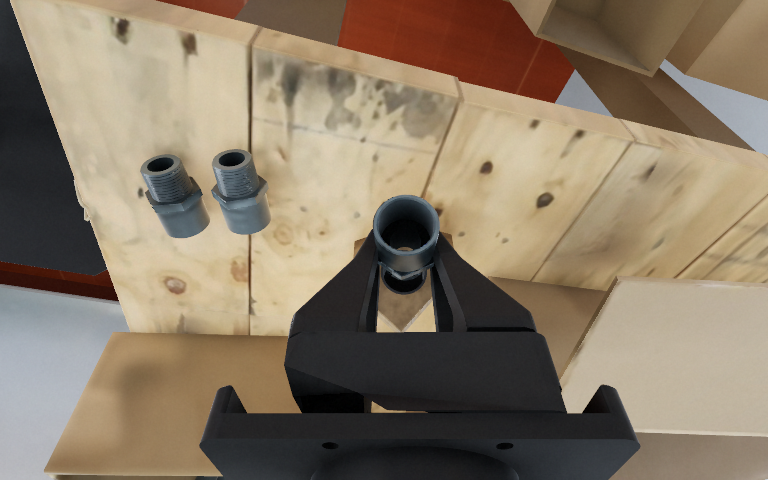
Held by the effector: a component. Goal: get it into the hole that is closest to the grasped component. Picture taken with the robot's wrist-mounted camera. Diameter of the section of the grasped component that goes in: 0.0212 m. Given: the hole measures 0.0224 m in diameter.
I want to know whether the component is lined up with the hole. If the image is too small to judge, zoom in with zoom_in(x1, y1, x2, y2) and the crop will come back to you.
zoom_in(350, 200, 490, 340)
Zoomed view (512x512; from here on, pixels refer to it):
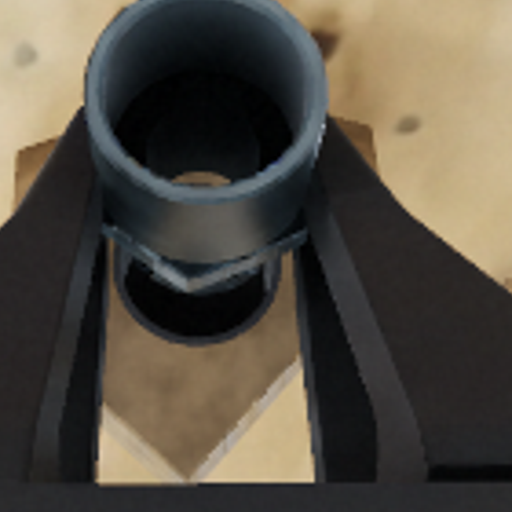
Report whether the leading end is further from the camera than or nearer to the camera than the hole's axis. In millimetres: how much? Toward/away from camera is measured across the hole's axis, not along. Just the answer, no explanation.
Nearer, 2.7 mm
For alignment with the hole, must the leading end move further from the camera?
Yes
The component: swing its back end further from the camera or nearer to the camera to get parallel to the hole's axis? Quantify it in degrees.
Nearer, 1°
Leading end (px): (200,219)
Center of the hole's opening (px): (196,263)
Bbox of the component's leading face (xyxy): [120, 145, 279, 296]
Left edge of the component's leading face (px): (121,213)
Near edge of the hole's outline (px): (191,337)
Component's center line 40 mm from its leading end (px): (205,95)
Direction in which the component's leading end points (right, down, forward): [0.03, 0.37, 0.93]
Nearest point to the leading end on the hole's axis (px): (201,199)
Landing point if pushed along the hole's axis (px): (195,281)
